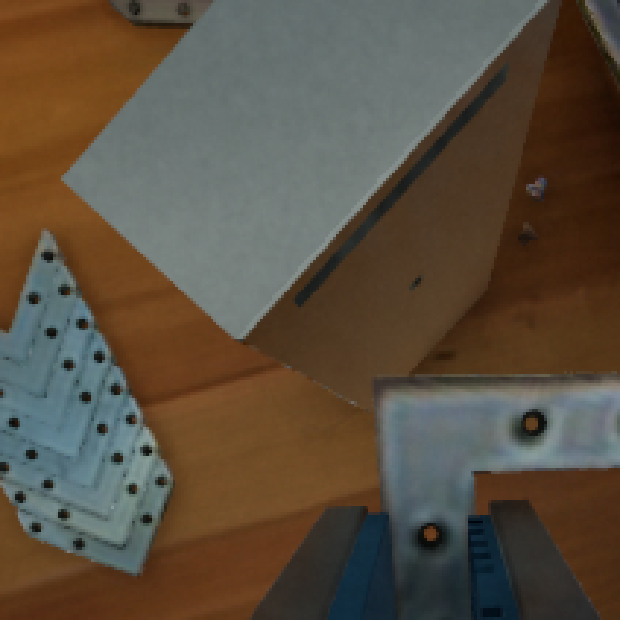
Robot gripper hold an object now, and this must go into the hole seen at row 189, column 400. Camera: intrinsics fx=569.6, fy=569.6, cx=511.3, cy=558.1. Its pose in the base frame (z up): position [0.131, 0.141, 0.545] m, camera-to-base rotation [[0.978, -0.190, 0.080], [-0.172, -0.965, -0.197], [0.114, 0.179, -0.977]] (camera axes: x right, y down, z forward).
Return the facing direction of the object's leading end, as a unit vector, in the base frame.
[-0.60, 0.80, 0.00]
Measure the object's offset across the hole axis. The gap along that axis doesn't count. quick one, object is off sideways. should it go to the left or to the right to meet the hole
to the right
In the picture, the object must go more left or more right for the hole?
More right
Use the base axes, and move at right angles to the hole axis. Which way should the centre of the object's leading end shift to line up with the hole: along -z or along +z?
-z
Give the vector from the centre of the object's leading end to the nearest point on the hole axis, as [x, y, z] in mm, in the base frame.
[16.6, 12.0, -2.5]
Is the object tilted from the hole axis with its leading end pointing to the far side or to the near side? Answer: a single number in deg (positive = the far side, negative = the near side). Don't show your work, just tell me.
0
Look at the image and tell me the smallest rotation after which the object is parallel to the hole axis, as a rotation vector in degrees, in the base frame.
[0, 0, -1]
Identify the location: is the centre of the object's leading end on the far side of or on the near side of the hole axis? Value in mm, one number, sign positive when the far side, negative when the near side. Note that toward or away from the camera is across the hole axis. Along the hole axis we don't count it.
-5.1
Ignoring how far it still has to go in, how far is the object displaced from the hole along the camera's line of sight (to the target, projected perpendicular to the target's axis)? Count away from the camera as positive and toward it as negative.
-5.1 mm
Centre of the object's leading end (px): (372, 377)
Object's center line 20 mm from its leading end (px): (481, 479)
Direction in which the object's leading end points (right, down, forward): [-0.72, -0.66, -0.21]
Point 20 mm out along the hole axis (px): (508, 304)
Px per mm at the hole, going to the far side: 3.0
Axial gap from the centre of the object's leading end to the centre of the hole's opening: 13.7 mm
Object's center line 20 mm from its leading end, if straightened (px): (480, 481)
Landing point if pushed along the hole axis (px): (291, 299)
